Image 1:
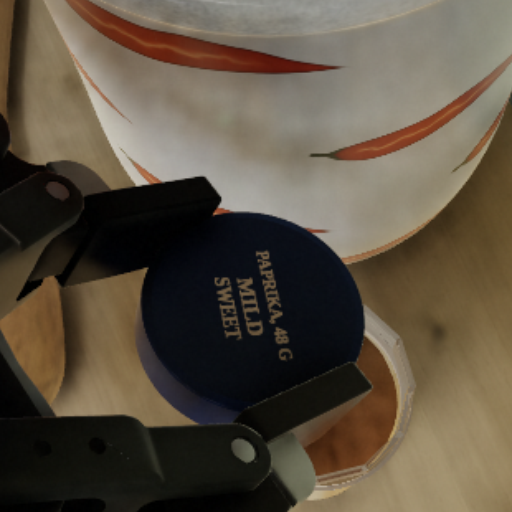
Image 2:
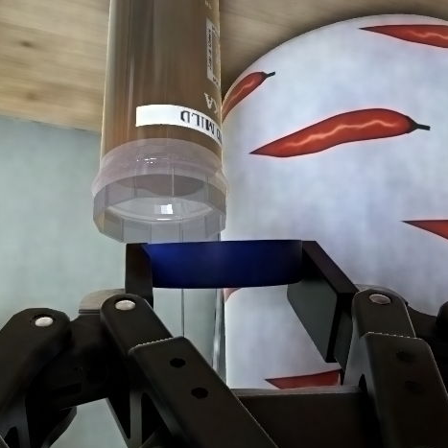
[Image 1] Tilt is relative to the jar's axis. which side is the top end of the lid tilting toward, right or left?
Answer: right
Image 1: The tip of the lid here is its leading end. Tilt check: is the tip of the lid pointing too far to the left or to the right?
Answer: left
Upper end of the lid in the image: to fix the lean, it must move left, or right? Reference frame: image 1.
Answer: left
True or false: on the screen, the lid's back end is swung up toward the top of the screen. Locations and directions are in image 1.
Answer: True
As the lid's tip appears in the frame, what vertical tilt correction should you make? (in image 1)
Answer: Tip tilted up
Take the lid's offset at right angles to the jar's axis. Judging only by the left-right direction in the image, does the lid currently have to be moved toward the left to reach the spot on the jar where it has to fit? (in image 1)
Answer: No
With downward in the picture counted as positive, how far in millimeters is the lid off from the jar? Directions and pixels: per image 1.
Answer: -11 mm
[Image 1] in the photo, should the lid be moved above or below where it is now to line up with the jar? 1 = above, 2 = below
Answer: 2
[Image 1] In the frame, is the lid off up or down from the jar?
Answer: up
